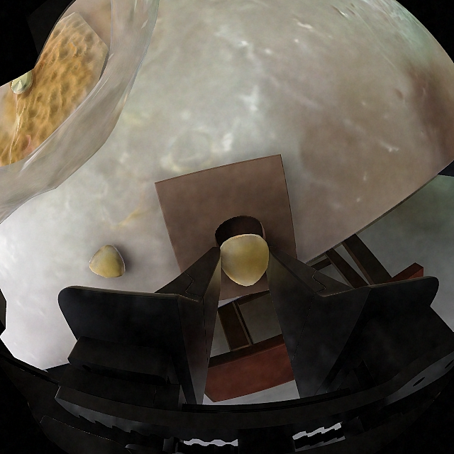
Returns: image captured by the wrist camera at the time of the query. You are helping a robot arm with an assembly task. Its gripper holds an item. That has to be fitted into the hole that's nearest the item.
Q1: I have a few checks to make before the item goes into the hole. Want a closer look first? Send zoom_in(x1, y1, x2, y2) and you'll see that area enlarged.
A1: zoom_in(190, 170, 330, 310)
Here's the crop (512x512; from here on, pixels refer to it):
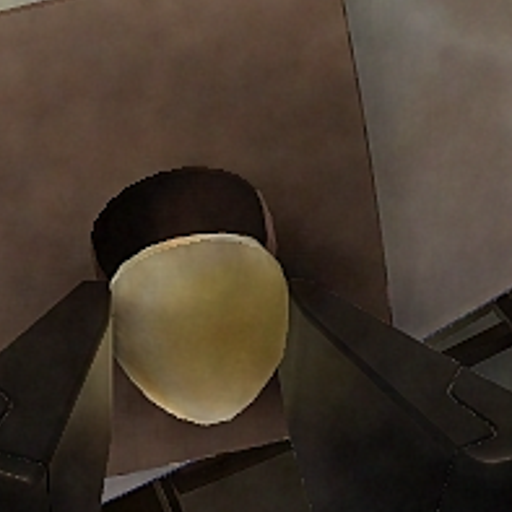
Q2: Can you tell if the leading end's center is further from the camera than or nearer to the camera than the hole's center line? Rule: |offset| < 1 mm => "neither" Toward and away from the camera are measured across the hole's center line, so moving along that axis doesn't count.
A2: further
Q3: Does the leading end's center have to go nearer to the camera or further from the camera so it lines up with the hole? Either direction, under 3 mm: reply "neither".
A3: nearer
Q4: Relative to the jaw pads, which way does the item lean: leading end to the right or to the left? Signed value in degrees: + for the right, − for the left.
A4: -0.5
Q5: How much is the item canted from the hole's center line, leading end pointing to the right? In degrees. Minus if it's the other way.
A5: 3.2
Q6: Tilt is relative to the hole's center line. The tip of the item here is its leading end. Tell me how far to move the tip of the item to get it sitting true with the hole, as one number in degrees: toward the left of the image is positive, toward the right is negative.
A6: 3.2°
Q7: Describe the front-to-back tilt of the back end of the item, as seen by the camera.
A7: Leaning away from the camera
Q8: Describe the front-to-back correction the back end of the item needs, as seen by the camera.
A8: Leaning toward the camera
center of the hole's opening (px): [189, 268]
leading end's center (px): [201, 309]
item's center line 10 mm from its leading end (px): [208, 351]
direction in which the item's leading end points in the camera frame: [-0.03, -0.44, 0.90]
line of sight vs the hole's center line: 19.5°
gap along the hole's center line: 5.1 mm
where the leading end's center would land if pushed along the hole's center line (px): [197, 296]
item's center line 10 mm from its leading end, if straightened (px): [209, 338]
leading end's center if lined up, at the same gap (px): [192, 280]
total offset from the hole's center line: 4.6 mm
